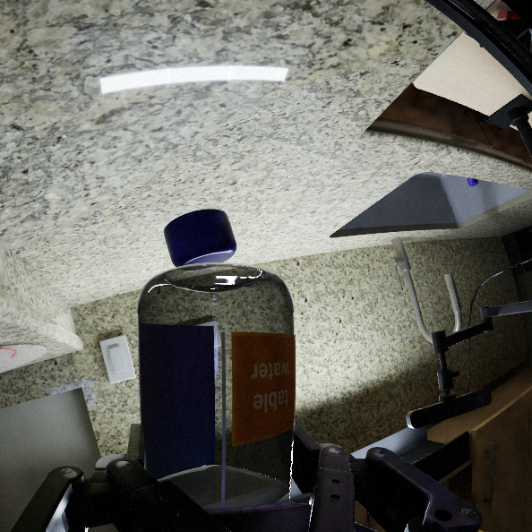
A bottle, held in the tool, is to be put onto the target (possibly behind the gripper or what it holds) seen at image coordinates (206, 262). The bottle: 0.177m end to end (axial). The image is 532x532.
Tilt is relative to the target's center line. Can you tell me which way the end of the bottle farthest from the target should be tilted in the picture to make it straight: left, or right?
Right
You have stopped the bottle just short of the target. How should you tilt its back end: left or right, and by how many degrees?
Right, 13.7°
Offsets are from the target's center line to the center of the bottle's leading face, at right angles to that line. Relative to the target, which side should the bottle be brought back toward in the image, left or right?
Left
